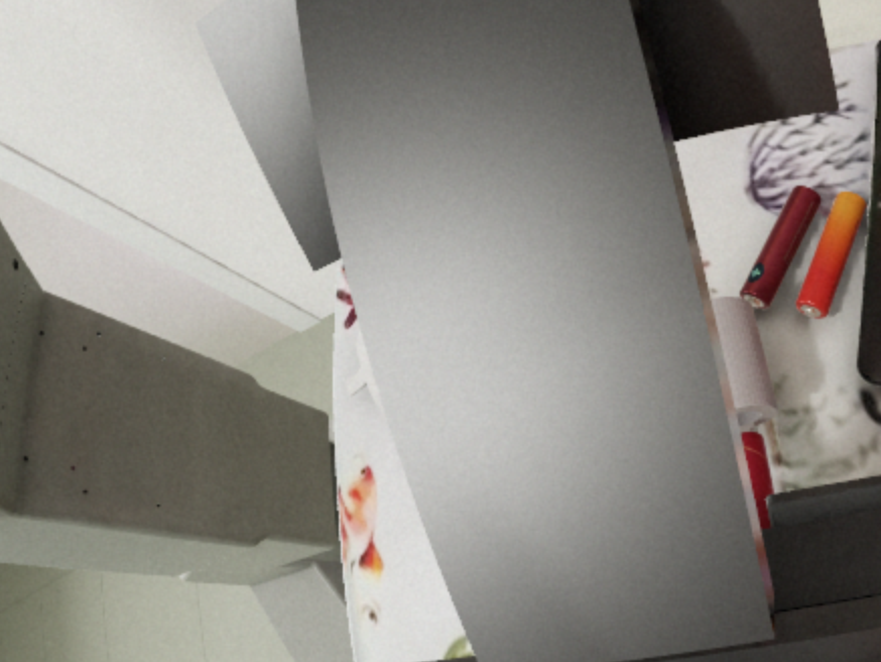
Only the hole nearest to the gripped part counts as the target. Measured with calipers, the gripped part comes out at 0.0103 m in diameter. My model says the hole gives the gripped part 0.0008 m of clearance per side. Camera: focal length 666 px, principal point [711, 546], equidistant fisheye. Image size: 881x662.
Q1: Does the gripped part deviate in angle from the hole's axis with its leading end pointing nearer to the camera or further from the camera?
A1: further
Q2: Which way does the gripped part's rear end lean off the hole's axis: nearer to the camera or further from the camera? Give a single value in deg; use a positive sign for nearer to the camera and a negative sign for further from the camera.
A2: 7
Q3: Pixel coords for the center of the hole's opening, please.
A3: [740, 419]
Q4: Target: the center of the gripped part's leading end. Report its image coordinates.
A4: [744, 435]
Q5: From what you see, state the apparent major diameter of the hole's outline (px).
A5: 44
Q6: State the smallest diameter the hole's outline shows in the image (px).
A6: 13
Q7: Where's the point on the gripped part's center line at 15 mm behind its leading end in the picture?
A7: [753, 488]
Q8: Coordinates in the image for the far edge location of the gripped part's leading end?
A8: [745, 442]
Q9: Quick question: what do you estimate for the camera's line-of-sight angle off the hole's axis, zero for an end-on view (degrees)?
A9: 73
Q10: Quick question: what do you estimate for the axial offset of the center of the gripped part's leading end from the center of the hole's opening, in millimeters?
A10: 4.6
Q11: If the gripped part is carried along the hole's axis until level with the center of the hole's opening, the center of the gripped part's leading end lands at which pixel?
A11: [740, 419]
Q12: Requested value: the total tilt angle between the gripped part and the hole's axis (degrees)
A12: 7
